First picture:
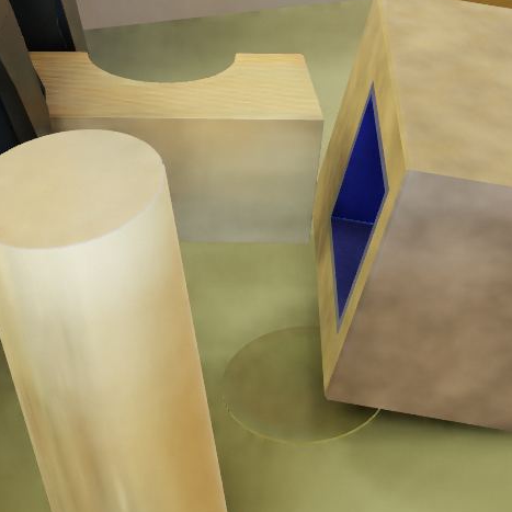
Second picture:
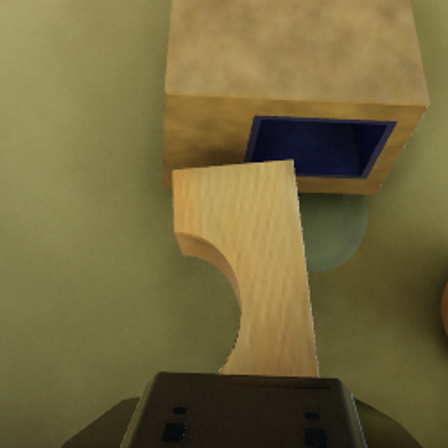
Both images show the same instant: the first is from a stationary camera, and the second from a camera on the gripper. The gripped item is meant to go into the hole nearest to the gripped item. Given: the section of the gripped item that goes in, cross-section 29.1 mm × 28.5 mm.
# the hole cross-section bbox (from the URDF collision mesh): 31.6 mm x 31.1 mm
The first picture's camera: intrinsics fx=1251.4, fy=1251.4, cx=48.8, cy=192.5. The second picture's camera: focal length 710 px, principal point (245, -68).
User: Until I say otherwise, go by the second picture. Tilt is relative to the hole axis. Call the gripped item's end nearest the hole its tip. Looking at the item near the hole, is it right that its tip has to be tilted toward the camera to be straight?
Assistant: No
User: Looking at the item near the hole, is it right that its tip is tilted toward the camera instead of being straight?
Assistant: Yes
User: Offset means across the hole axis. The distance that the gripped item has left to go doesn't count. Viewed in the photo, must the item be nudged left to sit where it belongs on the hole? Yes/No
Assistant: No
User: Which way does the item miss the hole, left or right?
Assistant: left
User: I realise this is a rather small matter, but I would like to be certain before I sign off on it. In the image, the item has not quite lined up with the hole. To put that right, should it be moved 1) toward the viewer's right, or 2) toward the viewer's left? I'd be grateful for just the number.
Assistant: 1
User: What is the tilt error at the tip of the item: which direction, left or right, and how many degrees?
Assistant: Left, 4°
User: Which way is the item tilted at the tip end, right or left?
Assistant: Left
